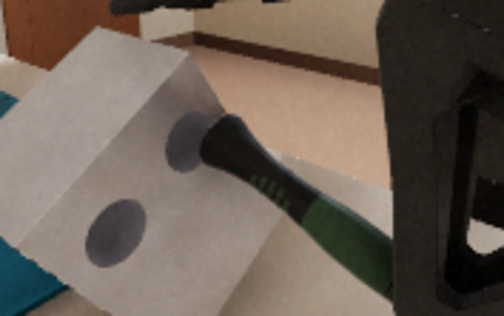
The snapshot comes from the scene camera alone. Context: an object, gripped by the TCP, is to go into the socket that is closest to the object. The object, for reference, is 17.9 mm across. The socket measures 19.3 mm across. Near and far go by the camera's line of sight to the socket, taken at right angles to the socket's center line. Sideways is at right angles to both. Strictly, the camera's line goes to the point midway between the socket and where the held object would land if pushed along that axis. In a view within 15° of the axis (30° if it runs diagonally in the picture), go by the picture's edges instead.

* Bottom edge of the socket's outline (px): (177, 172)
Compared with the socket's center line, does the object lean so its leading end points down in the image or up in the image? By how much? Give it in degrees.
Up, 13°
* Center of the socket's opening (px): (190, 141)
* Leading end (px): (215, 135)
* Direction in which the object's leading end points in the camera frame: [-0.73, -0.48, 0.48]
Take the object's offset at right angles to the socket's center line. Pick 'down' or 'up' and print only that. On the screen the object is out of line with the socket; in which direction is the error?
up
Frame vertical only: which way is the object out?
Toward the top
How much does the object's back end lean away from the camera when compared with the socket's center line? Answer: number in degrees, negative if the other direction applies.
14
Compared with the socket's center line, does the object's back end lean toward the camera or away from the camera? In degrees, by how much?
Away, 14°
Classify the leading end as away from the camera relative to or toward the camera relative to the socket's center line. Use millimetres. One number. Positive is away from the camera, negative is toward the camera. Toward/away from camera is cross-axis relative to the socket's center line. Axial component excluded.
5.3
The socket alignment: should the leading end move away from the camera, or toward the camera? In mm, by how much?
Toward, 5.3 mm
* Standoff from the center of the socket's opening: 3.5 mm
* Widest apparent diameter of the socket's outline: 65 px
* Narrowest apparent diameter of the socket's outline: 44 px
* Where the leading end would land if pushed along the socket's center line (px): (208, 132)
